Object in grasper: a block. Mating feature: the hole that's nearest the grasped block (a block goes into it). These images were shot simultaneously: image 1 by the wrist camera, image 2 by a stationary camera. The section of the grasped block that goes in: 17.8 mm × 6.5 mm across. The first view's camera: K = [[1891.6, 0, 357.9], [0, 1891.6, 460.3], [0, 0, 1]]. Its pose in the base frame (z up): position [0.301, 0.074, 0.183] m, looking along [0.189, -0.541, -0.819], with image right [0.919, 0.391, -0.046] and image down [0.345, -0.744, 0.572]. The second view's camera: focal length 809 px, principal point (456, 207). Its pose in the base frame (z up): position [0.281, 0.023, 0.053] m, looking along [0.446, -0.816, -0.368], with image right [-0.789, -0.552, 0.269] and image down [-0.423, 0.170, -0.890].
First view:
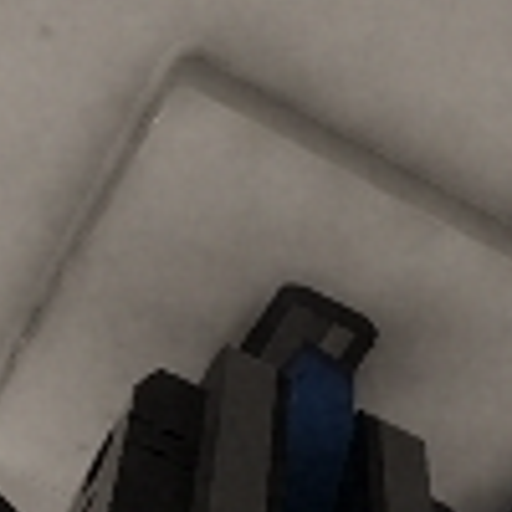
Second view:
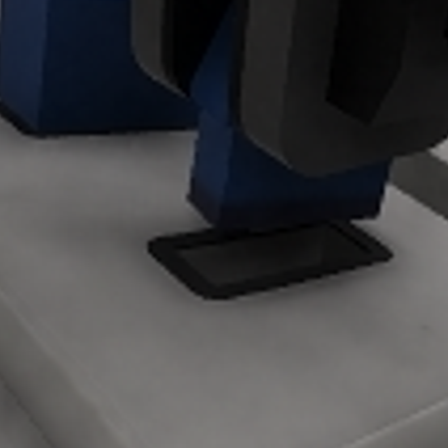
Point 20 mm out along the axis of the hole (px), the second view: (320, 56)
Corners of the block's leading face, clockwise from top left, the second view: (186, 199), (345, 191), (378, 218), (216, 230)
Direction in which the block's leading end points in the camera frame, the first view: [0.03, -0.58, 0.81]
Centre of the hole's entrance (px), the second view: (278, 249)
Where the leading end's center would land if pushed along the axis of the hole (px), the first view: (282, 389)

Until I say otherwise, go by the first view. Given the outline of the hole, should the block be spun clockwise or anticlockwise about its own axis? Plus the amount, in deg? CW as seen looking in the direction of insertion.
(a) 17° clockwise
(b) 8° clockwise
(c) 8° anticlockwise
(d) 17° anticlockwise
c

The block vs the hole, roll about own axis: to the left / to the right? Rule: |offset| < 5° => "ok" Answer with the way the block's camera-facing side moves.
Right
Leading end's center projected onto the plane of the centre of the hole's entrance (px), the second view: (279, 247)

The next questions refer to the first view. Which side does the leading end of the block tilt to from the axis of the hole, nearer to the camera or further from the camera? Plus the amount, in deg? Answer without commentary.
Nearer, 1°

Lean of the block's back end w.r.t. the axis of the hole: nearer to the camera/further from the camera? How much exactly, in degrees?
Further, 1°

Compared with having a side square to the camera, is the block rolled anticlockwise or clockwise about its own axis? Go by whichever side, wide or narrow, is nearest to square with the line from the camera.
Clockwise
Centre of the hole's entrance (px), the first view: (281, 385)
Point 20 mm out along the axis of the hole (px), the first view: (264, 496)
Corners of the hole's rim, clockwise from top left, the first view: (294, 301), (357, 334), (269, 464), (208, 434)
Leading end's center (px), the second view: (287, 209)
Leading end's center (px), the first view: (279, 411)
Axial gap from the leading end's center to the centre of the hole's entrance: 4.3 mm

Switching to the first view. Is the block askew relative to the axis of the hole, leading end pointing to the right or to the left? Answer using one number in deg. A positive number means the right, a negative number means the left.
-1
